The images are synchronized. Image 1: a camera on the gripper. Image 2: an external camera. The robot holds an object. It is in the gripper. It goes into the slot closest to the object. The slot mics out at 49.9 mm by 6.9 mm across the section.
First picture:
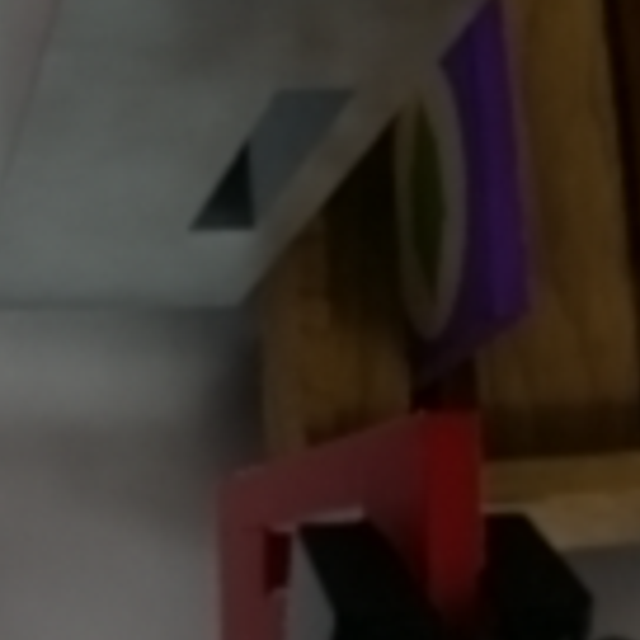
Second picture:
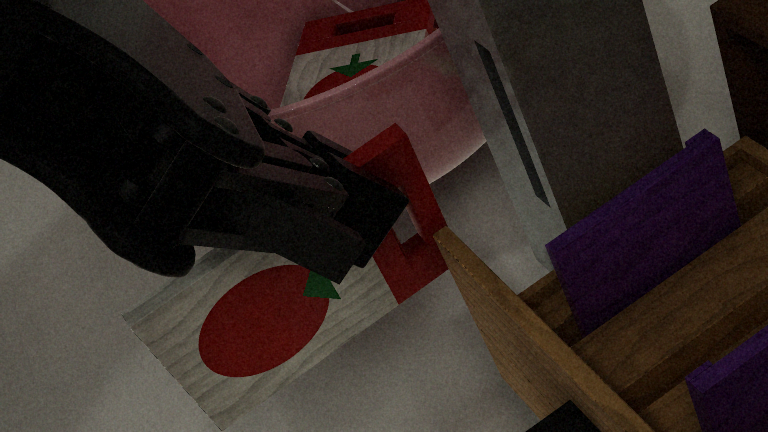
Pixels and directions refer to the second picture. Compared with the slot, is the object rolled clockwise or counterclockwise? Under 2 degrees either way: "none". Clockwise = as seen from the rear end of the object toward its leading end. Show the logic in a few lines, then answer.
Across its leading end, its midline runs from (425, 188) to (437, 201)
Matched to the slot, that would run from (426, 189) to (436, 199)
So it's rolled about 10° clockwise
=> Clockwise
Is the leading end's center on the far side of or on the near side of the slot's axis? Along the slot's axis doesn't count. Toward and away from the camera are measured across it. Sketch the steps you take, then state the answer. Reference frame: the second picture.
The second picture: leading end at (431, 194), slot at (514, 127)
The first picture: leading end at (334, 448), slot at (263, 167)
Let g be the gap along the axis, d the offset away from the second picture's camera, and s the offset downward in the second picture
s ≈ 2.0 mm
In the second picture it looks 23.9 mm out along the axis: 0.96 g + 0.27 d = 23.9
In the first picture it looks 4.9 mm across the axis (right is positive): -0.88 d + 0.48 s = 4.9
Solving: g = 26.2 mm, d = -4.5 mm
=> Near side
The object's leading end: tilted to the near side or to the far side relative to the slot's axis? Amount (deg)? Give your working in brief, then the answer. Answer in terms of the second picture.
If it were straight, the object would be seen about 80° from end-on
It's seen about 81° from end-on
Its rear end leans 81 - 80 = 1° to the far side, so its leading end points to the near side
=> 1 degree to the near side
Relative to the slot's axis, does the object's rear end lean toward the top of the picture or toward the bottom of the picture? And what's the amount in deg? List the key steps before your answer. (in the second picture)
Leading end at (431, 194)
50 mm back along its center line: (249, 323)
If it were straight, that would be at (247, 320)
The difference has a component of 3.8 px toward the bottom of the picture
At about 4.52 px/mm, that's 3.8 / 4.52 = 0.8 mm
Its rear end leans asin(0.8 / 50) = 1° that way, so its leading end points toward the top of the picture
=> 1 degree down
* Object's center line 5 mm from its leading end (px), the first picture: (336, 505)
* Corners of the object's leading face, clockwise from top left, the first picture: (215, 479), (421, 411), (479, 409), (264, 478)
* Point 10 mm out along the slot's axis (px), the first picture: (269, 276)
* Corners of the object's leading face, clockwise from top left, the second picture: (395, 121), (407, 133), (463, 259), (451, 247)
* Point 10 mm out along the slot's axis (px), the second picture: (479, 151)
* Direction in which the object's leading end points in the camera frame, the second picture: [0.81, -0.57, 0.12]
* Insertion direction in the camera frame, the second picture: [0.82, -0.56, 0.14]
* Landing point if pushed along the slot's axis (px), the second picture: (523, 132)
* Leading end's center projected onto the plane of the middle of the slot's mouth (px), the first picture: (318, 162)
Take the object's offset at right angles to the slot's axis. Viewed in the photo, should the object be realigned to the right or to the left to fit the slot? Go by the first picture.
Left
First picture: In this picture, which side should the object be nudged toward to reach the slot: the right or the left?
It should be nudged toward the left.
